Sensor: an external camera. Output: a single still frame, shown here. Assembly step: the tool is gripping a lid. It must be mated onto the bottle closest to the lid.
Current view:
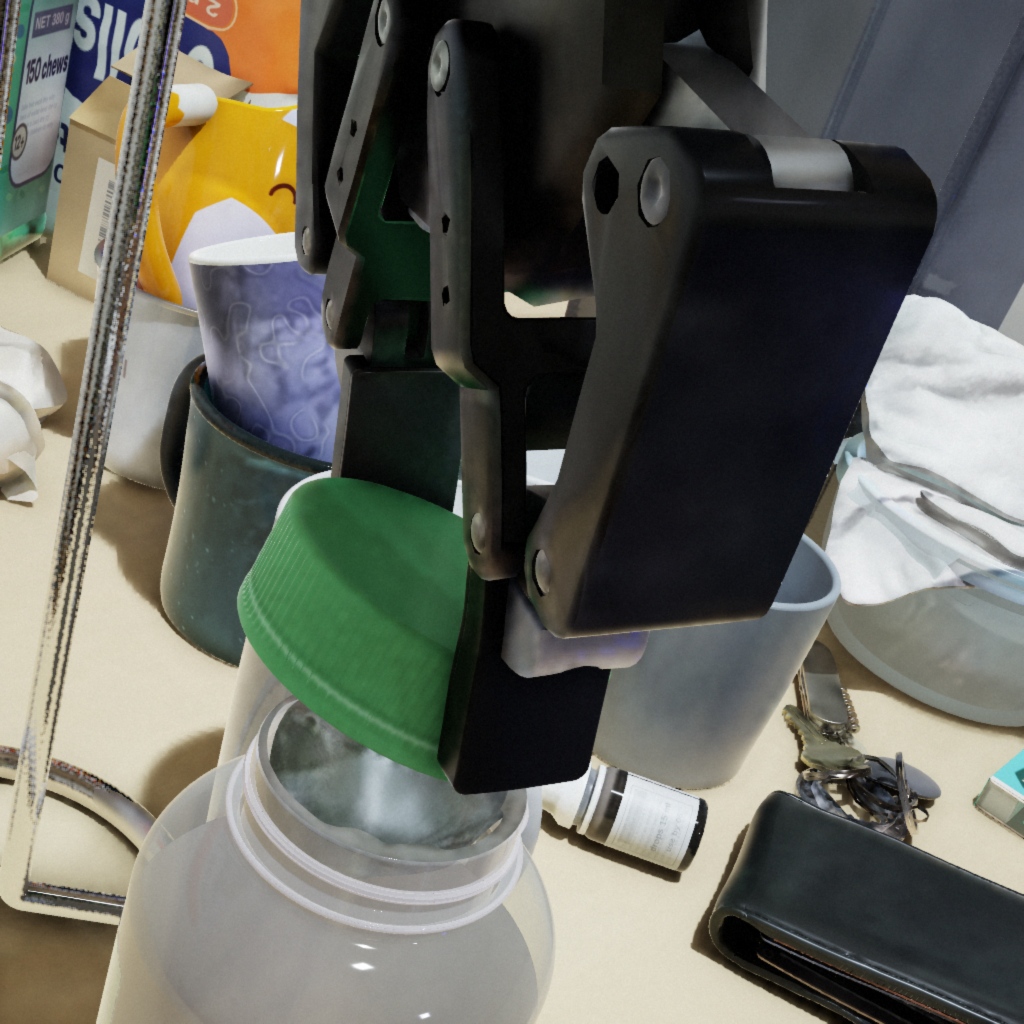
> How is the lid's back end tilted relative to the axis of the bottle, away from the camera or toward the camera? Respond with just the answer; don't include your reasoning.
Away
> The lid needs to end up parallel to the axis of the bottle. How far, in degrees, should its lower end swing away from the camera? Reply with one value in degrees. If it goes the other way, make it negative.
8
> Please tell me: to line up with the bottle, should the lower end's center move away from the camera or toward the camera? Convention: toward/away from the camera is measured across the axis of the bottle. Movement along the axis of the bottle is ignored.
Away
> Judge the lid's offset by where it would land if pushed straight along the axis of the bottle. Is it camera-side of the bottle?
Yes.
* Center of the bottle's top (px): (395, 764)
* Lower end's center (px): (401, 670)
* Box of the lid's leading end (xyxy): [236, 565, 556, 790]
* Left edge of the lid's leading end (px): (242, 583)
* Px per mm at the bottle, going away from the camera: 3.5
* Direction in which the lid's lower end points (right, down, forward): [-0.49, 0.82, 0.29]
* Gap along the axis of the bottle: 23.3 mm
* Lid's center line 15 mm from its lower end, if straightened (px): (425, 594)
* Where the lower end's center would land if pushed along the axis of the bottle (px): (366, 780)
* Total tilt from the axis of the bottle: 14 deg
